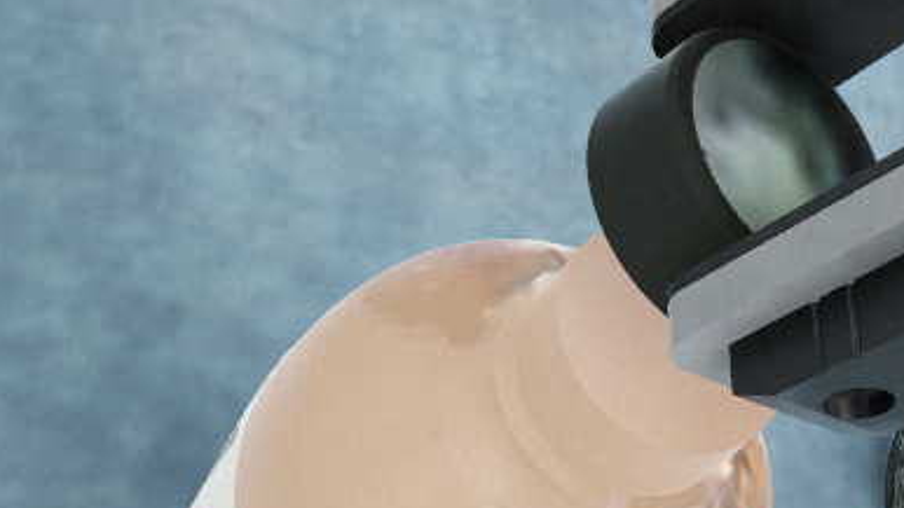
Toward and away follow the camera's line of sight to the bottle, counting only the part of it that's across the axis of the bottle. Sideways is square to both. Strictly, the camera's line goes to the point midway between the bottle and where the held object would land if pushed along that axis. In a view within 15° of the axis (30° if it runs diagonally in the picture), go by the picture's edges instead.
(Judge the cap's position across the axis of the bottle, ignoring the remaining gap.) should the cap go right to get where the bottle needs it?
yes

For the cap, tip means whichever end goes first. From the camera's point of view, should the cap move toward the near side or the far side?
Toward the near side.

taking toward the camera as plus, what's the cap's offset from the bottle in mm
-9 mm

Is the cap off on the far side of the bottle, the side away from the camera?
Yes

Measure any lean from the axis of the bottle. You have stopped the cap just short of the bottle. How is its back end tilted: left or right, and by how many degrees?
Right, 12°
